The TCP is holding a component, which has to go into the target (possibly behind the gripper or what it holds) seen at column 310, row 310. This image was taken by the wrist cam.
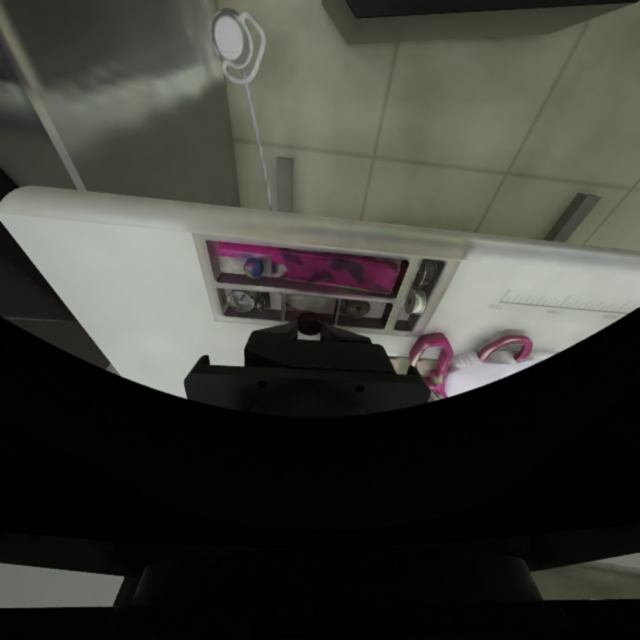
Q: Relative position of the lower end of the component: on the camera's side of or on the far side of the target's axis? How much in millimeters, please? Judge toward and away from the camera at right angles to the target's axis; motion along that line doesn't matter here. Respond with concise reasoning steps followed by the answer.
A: Leading end at x=310, y=320, target at x=310, y=310
Gap along the axis ≈ 3.6 mm
Pushed straight in, it lands at x=310, y=317
Its miss has a component of 7.0 px away from the camera
Scale that way ≈ 0.91 px/mm
Offset = 7.0 / 0.91 = 7.7 mm
Answer: far side, 7.7 mm

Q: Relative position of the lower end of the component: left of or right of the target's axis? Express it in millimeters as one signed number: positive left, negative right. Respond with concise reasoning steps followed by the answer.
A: Leading end at x=310, y=320, target at x=310, y=310
Gap along the axis ≈ 3.6 mm
Pushed straight in, it lands at x=310, y=317
Its miss has a component of 0.6 px right
Scale that way ≈ 1.19 px/mm
Offset = 0.6 / 1.19 = 0.5 mm
Answer: -0.5
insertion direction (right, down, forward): [0.01, -0.66, 0.75]
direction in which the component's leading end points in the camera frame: [0.01, -0.73, 0.68]
